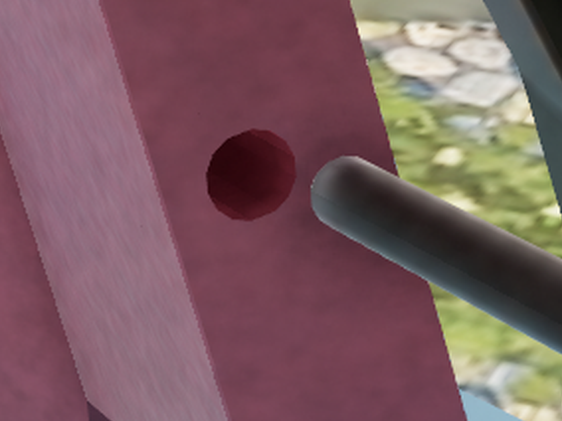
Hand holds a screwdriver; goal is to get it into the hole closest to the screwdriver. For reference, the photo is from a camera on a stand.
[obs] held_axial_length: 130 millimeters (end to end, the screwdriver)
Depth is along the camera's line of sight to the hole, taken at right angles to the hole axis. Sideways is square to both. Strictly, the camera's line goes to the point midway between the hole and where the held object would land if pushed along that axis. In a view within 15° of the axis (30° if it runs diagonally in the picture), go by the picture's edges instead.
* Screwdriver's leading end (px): (337, 187)
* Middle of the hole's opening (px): (251, 175)
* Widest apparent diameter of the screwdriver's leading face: 74 px
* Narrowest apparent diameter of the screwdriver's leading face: 64 px
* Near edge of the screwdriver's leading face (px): (308, 171)
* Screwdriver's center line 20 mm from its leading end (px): (446, 249)
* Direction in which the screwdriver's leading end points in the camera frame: [-0.33, -0.22, 0.92]
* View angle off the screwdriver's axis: 29.6°
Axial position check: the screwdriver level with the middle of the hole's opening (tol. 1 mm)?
No
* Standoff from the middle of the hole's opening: 17 mm
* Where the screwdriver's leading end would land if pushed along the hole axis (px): (258, 144)
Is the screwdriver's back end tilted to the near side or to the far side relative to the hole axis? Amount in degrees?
1.1° to the far side
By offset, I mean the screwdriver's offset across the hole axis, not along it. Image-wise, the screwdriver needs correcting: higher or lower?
Lower
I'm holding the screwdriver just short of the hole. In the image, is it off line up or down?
up
